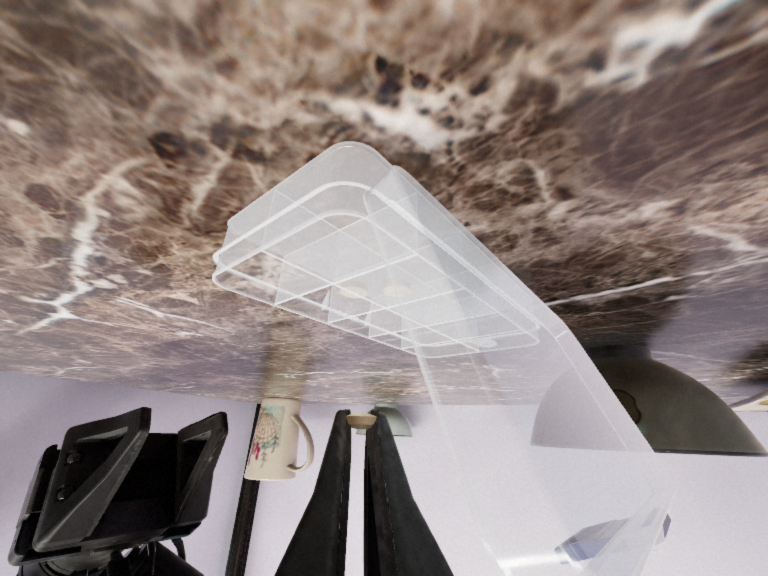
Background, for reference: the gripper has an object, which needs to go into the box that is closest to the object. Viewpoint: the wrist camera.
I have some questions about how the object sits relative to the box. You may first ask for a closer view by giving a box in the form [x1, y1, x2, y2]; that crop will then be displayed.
[260, 260, 450, 450]
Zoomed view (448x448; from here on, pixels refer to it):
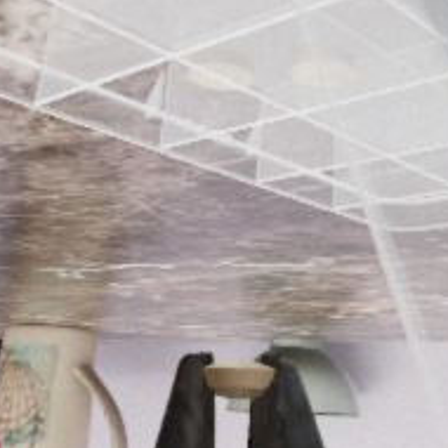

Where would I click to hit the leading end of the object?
(239,359)

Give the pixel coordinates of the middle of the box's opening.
(273,153)

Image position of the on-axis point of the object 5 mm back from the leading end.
(237,393)

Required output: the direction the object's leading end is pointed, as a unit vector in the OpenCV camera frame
[0.02, -0.92, 0.40]

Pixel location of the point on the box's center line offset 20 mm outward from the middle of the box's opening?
(267,270)

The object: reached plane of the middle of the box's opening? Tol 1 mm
No

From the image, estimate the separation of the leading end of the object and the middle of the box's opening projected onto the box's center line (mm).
34

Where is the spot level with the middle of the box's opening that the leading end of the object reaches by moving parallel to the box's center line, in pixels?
(252,155)

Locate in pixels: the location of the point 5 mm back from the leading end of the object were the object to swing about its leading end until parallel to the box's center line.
(237,393)

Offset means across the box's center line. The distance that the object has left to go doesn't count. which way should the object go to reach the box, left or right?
right

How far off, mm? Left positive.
4 mm

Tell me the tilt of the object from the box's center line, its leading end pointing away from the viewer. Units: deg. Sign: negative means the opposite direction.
0

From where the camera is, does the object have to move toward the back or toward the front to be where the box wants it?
front
